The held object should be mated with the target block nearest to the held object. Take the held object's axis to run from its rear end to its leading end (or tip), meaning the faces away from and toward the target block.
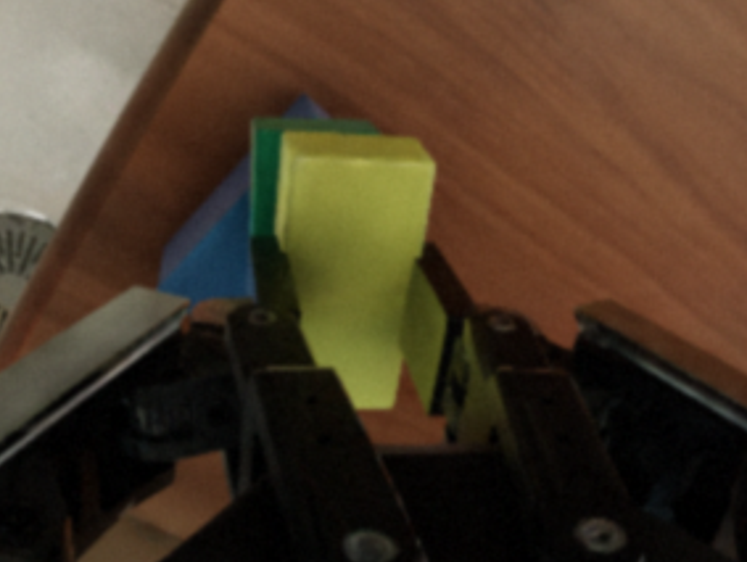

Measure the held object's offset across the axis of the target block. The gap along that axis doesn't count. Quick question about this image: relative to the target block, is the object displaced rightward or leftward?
It's displaced rightward.

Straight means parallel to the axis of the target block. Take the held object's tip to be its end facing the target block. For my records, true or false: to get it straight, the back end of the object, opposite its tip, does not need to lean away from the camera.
True

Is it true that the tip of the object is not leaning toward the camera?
No

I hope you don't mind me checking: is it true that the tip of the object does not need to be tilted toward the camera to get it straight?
Yes

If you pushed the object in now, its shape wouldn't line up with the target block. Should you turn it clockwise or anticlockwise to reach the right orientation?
Turn it anticlockwise.
